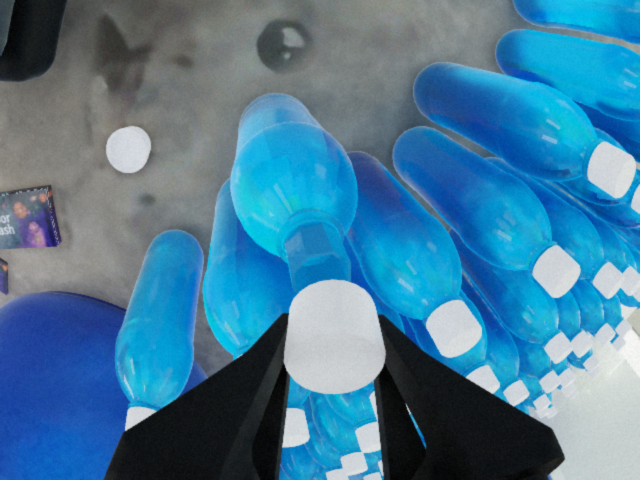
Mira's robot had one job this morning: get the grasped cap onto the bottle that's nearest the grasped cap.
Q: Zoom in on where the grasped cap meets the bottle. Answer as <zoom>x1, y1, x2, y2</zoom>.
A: <zoom>230, 220, 450, 440</zoom>
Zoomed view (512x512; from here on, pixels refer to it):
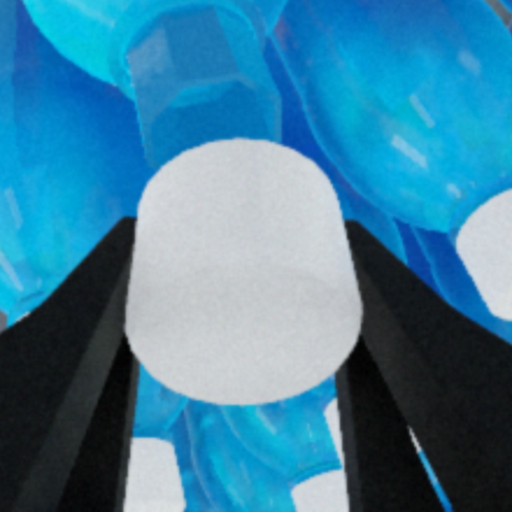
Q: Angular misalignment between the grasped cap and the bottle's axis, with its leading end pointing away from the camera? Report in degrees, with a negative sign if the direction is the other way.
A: 11
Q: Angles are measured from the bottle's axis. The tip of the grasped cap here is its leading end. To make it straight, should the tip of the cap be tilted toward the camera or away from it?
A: The tip should be tilted 11° toward the camera.
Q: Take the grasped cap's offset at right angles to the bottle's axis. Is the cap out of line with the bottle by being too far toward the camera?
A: No
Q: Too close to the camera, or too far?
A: Too far.
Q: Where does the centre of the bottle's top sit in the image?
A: (213, 132)
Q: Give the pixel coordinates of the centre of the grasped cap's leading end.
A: (238, 222)
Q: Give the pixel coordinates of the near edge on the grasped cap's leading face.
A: (216, 140)
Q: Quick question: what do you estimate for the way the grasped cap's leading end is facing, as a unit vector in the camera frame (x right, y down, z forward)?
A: [0.00, -0.44, 0.90]
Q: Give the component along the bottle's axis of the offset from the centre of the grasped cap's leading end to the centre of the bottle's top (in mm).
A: 18 mm
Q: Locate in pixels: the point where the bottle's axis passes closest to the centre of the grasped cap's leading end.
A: (239, 212)
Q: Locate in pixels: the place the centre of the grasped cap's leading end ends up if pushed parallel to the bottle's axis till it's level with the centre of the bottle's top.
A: (213, 143)
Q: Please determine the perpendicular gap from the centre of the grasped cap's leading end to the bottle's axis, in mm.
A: 2 mm
